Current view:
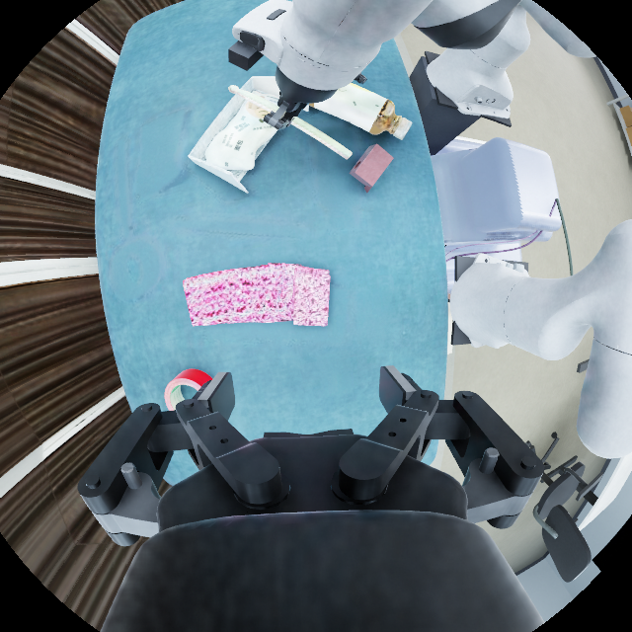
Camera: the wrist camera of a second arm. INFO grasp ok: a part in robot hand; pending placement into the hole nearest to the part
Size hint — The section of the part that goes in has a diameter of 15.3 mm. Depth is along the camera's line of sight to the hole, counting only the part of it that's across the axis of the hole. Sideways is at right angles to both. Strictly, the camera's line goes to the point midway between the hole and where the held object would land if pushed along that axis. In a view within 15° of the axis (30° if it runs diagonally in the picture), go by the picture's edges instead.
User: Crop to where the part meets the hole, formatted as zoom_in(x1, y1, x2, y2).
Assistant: zoom_in(290, 110, 390, 210)
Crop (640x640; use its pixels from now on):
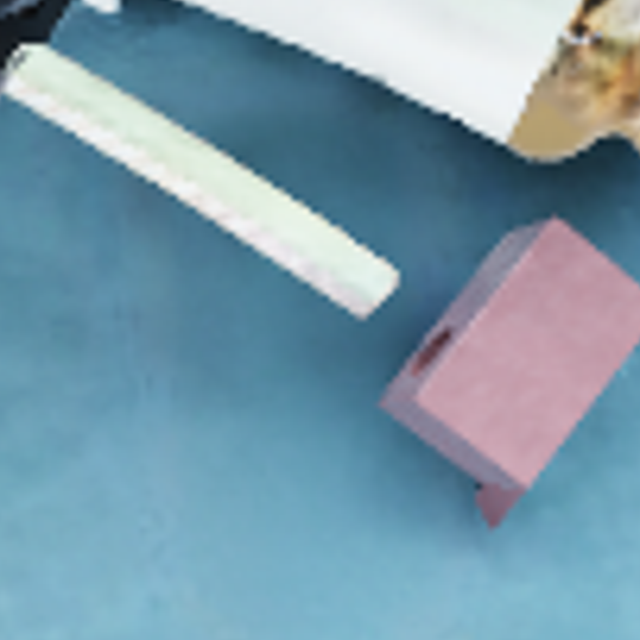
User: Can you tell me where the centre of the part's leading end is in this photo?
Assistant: (382, 297)
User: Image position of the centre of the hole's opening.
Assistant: (430, 352)
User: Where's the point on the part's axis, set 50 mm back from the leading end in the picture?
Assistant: (217, 186)
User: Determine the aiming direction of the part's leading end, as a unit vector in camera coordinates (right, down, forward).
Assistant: [0.82, 0.49, 0.29]
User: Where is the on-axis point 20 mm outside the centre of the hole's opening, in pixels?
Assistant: (367, 305)
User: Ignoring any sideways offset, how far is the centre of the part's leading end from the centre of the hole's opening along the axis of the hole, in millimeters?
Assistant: 17 mm
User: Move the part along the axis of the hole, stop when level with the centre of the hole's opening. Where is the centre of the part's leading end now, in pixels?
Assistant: (437, 338)
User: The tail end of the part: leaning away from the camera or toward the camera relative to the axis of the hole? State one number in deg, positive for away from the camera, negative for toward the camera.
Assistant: 6
